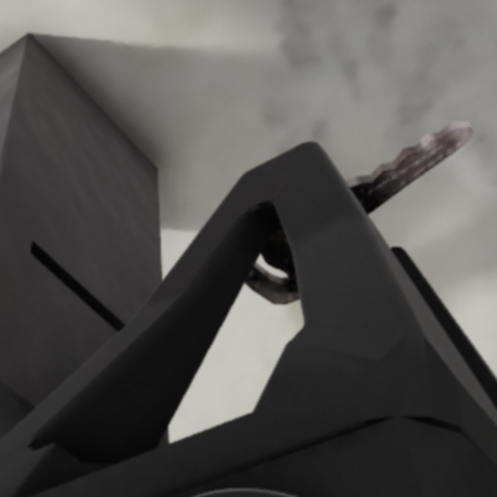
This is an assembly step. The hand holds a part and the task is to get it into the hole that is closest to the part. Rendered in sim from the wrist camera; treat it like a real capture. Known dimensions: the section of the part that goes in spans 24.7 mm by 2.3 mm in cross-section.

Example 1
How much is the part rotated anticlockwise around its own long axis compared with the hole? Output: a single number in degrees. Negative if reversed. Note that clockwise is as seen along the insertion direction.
1
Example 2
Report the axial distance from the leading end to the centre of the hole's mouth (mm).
26
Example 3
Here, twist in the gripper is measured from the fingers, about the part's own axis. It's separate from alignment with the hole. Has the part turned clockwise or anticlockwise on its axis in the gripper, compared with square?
Anticlockwise
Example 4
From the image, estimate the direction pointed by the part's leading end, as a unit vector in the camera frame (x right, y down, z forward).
[-0.81, 0.55, 0.19]
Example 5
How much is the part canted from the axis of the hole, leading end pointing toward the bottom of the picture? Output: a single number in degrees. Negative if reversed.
1
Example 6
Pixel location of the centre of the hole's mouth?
(81, 292)
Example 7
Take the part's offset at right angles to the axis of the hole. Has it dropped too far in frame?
Yes
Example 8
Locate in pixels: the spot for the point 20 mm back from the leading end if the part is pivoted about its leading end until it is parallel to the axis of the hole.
(339, 216)
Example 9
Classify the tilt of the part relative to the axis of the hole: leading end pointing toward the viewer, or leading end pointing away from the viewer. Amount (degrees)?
1° toward
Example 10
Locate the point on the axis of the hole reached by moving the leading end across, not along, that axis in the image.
(202, 214)
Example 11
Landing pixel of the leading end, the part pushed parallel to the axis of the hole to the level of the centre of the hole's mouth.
(116, 353)
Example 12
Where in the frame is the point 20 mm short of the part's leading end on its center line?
(338, 213)
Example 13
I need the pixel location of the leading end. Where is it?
(240, 277)
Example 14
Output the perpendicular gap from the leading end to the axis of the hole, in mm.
12
